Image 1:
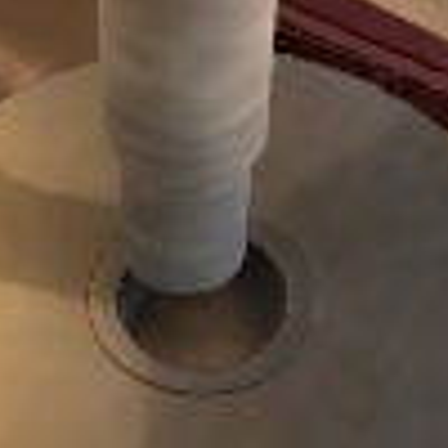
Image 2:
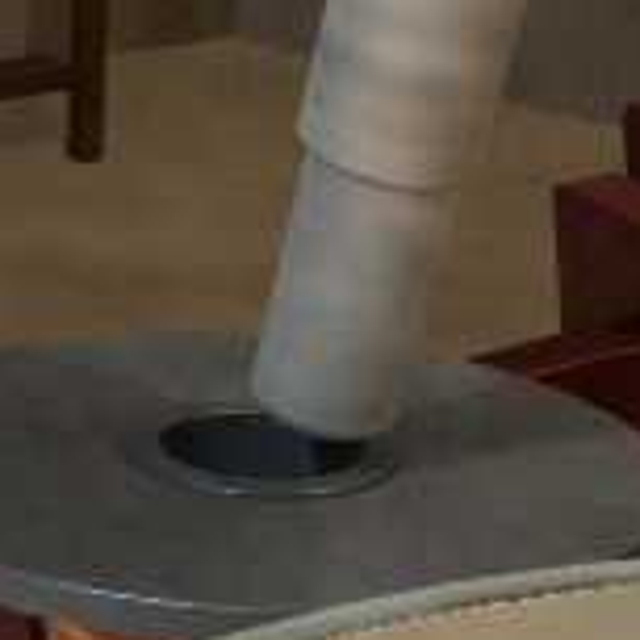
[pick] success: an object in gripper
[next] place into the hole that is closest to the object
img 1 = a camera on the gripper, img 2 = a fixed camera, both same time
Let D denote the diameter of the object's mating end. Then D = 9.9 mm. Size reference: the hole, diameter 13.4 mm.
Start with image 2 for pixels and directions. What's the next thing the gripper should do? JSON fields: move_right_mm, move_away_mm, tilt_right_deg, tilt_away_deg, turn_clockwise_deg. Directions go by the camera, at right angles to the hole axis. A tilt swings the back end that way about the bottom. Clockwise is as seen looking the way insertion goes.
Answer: {"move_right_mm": -3.8, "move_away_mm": 0.9, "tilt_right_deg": -10, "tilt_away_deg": 8, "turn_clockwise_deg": 0}
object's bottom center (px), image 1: (183, 253)
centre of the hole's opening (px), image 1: (202, 298)
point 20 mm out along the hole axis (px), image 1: (206, 222)
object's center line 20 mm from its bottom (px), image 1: (185, 123)
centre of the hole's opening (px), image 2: (262, 444)
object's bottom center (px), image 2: (321, 410)
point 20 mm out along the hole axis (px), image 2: (278, 151)
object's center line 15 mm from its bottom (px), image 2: (373, 205)
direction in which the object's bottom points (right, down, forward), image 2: [-0.24, 0.87, 0.44]
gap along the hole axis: 2.9 mm
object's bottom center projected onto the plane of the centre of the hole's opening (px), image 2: (318, 452)
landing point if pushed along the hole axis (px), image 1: (183, 263)

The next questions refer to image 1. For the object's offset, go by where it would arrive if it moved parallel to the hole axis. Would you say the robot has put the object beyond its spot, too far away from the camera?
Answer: Yes

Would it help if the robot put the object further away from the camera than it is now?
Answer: No

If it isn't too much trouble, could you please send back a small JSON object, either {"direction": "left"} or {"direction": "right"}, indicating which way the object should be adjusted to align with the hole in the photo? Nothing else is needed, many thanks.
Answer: {"direction": "right"}

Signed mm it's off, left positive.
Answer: 1.7 mm
